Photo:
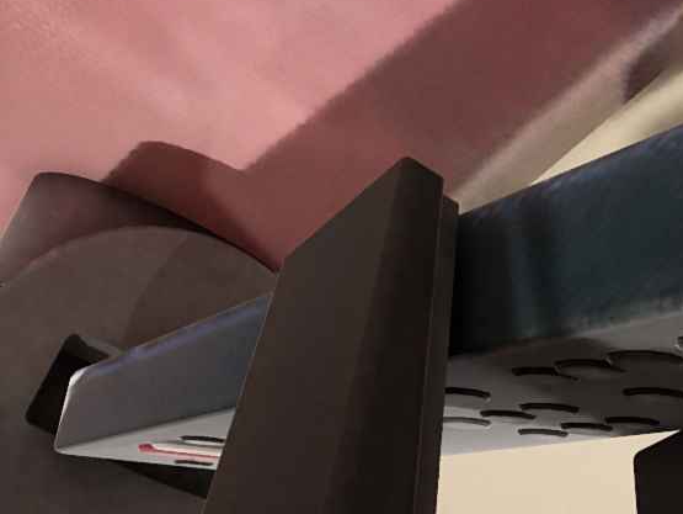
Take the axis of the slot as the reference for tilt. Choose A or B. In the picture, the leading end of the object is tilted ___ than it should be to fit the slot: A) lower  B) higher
B
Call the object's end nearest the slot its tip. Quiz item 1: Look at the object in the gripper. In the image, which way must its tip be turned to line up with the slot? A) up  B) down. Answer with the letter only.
B
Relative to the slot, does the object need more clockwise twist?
Yes.
